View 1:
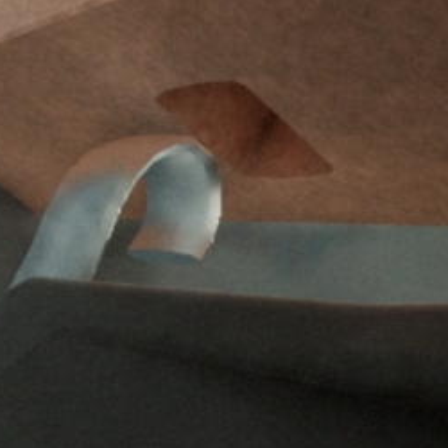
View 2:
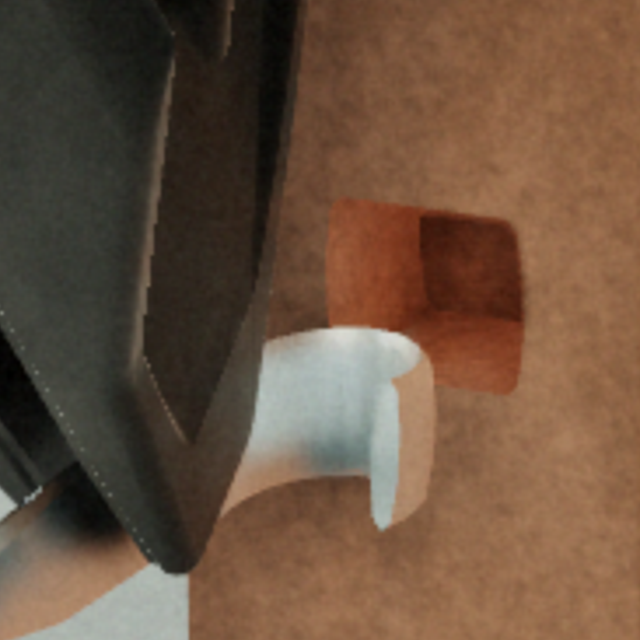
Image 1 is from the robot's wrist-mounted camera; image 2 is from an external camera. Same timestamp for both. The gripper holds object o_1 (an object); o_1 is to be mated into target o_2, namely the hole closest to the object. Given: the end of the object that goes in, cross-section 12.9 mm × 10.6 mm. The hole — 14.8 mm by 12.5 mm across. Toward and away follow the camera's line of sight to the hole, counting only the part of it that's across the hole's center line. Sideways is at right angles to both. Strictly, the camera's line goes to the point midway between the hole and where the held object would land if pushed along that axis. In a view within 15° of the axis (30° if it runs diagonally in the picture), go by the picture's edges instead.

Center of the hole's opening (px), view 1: [241, 133]
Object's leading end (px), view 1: [171, 145]
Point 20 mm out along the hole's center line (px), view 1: [149, 327]
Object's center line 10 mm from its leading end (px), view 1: [128, 233]
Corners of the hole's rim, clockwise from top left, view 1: [146, 93], [235, 76], [342, 175], [246, 179]
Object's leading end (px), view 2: [387, 401]
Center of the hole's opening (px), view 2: [424, 295]
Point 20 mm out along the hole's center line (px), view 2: [288, 385]
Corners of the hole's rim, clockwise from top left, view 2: [324, 194], [522, 221], [524, 398], [328, 368]
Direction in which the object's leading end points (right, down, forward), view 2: [0.43, -0.23, 0.87]
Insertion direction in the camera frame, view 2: [0.43, -0.26, 0.87]
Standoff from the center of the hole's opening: 2 mm
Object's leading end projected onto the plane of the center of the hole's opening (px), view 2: [401, 392]
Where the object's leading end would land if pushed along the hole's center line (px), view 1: [180, 127]
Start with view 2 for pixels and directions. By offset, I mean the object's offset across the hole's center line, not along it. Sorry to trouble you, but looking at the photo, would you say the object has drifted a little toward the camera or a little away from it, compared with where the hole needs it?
away
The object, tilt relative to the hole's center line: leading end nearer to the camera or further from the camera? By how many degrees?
Further, 1 degree
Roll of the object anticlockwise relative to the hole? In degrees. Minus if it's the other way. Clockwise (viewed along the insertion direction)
-3
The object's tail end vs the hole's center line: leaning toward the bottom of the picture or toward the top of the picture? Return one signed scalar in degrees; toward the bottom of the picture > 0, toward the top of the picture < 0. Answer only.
-1
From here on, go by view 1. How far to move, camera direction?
5 mm toward the camera.
